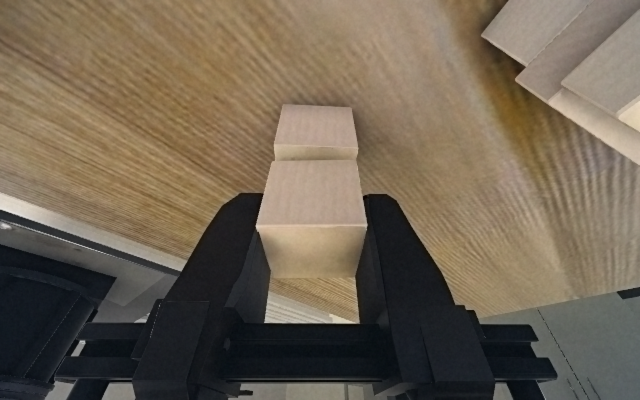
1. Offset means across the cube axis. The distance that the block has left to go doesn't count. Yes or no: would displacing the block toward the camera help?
Yes
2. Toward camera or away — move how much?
2 mm toward the camera.
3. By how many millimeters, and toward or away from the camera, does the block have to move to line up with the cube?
2 mm toward the camera.
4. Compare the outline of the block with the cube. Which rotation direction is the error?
Counterclockwise
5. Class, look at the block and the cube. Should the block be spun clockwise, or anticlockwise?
clockwise
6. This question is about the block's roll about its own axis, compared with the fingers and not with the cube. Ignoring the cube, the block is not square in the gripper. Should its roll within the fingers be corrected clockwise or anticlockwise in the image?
Clockwise
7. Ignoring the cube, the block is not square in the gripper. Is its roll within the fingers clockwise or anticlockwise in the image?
Anticlockwise
